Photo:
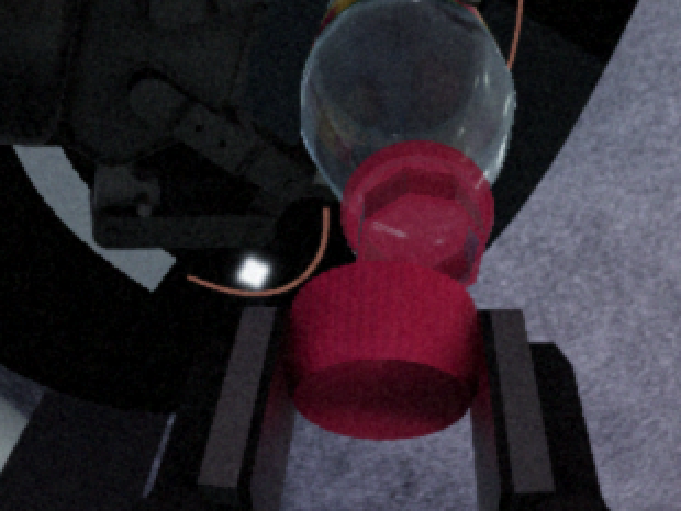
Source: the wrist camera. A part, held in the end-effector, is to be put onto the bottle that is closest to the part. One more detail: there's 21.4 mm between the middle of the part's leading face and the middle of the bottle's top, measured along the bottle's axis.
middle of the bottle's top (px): (420, 252)
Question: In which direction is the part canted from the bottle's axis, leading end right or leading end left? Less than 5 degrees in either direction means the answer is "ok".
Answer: ok
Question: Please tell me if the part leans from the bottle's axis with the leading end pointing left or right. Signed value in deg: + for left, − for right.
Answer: -1.2
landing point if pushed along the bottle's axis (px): (384, 253)
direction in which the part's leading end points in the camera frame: [0.05, -0.75, 0.66]
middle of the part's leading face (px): (383, 317)
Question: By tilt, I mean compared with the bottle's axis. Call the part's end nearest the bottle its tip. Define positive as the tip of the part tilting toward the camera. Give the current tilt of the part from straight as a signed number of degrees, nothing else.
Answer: 22.5
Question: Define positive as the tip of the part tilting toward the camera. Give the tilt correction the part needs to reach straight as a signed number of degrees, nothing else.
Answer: -22.5
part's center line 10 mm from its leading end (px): (382, 369)
